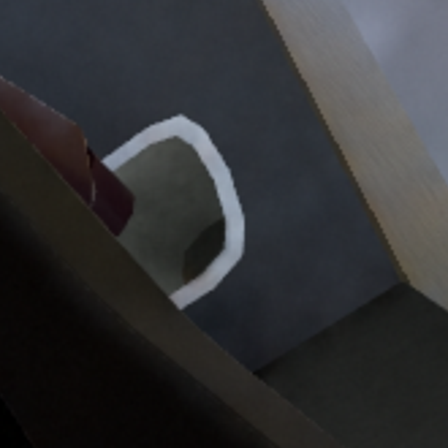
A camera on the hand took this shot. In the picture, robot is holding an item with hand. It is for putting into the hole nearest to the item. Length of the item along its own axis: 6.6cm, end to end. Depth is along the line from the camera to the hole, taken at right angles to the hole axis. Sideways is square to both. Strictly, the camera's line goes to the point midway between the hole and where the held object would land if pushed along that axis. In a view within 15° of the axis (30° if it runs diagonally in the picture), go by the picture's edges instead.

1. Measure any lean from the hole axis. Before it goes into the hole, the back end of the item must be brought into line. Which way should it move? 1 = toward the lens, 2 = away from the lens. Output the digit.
1
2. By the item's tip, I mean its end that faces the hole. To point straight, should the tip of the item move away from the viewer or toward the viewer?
away
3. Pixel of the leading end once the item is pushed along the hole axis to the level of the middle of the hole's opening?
(164, 251)
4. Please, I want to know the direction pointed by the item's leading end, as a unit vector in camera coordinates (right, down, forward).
[0.77, 0.46, 0.44]
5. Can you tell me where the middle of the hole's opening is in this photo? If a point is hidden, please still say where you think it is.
(153, 221)
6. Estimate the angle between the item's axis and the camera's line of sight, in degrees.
57°
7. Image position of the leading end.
(107, 219)
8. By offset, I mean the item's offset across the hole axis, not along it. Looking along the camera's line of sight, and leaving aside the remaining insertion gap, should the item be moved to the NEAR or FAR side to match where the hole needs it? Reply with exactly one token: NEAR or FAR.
FAR
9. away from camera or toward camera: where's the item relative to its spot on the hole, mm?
toward camera, 2.4 mm
